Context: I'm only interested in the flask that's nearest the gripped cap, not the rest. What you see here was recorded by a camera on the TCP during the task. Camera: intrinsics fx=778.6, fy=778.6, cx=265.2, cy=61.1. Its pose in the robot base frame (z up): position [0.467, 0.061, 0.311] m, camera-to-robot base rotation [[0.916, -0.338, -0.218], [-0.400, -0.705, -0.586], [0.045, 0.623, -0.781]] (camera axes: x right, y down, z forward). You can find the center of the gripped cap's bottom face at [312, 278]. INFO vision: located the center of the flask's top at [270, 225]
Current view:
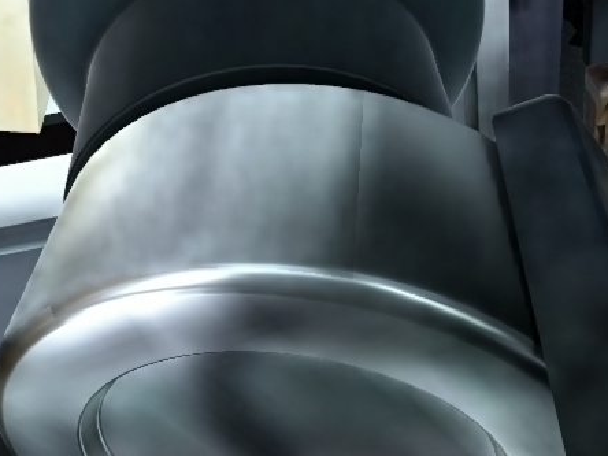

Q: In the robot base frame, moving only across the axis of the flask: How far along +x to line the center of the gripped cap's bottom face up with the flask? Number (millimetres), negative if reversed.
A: -3.8
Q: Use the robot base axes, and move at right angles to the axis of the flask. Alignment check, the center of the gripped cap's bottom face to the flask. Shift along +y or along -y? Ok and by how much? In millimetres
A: +y, 1.9 mm
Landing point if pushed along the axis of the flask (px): [306, 225]
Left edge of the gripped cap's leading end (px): [71, 262]
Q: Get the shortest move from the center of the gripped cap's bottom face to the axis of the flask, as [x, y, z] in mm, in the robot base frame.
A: [-3.8, 1.9, 0.0]
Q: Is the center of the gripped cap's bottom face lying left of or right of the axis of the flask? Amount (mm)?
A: Right, 4.2 mm
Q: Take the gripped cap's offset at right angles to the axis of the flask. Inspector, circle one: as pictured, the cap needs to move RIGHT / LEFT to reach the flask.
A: Left
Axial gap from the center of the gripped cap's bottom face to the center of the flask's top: 7.5 mm
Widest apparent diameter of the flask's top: 414 px
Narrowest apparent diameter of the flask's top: 271 px
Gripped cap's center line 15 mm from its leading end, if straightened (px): [326, 408]
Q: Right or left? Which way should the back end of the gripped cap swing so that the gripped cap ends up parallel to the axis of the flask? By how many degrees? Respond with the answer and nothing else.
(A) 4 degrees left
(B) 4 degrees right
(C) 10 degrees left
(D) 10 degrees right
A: D
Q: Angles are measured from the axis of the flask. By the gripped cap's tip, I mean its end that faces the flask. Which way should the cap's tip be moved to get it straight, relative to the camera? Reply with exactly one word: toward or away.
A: toward
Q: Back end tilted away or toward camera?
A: toward
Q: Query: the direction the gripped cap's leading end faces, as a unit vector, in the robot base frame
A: [0.16, -0.09, -0.98]
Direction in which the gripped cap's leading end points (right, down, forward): [0.14, -0.60, 0.79]
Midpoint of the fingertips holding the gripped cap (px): [308, 214]
